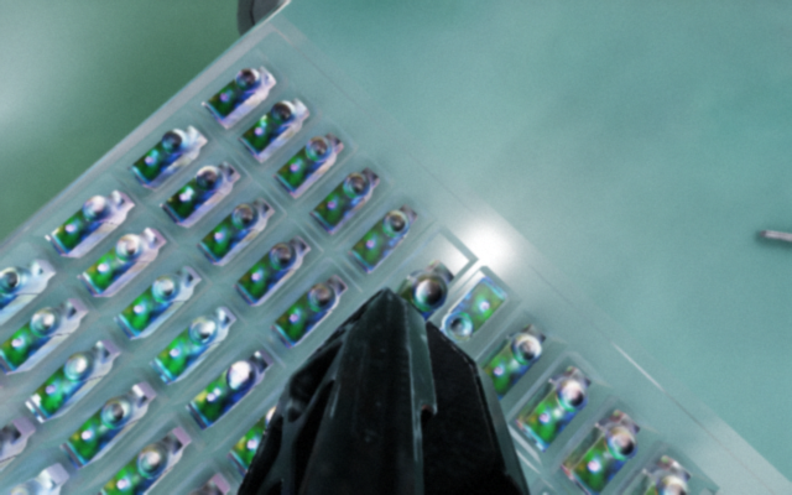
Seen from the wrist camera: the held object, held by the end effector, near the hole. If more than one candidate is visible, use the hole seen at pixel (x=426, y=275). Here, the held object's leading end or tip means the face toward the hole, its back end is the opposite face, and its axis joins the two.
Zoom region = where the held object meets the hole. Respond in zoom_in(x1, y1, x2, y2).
zoom_in(270, 200, 530, 460)
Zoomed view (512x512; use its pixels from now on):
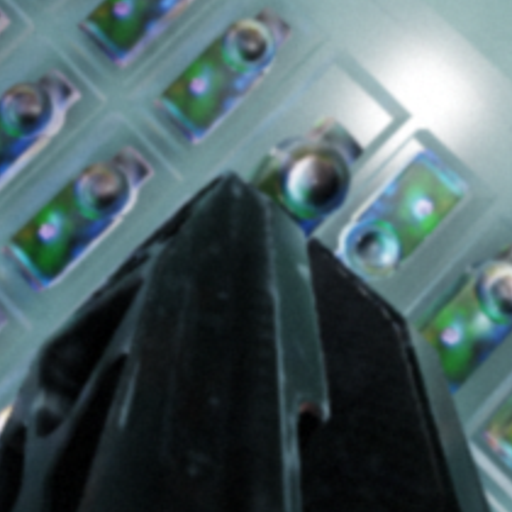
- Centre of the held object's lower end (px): [270, 199]
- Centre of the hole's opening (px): [308, 147]
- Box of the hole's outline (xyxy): [202, 43, 413, 256]
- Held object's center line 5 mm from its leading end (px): [280, 207]
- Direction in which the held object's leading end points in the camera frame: [-0.26, -0.08, 0.96]
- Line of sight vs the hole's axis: 6.3°
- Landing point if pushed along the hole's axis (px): [267, 197]

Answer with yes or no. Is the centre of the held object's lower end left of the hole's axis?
Yes

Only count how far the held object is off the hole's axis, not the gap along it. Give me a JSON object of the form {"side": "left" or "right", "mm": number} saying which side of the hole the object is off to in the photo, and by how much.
{"side": "left", "mm": 8.5}

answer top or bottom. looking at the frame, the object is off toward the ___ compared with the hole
bottom

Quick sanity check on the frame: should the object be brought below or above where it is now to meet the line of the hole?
Above

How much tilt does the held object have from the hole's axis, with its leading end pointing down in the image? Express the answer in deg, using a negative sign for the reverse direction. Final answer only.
-13.5

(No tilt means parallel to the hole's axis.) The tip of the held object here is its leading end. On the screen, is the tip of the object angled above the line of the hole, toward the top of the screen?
Yes

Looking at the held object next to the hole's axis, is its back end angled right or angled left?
Right

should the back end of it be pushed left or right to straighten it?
left
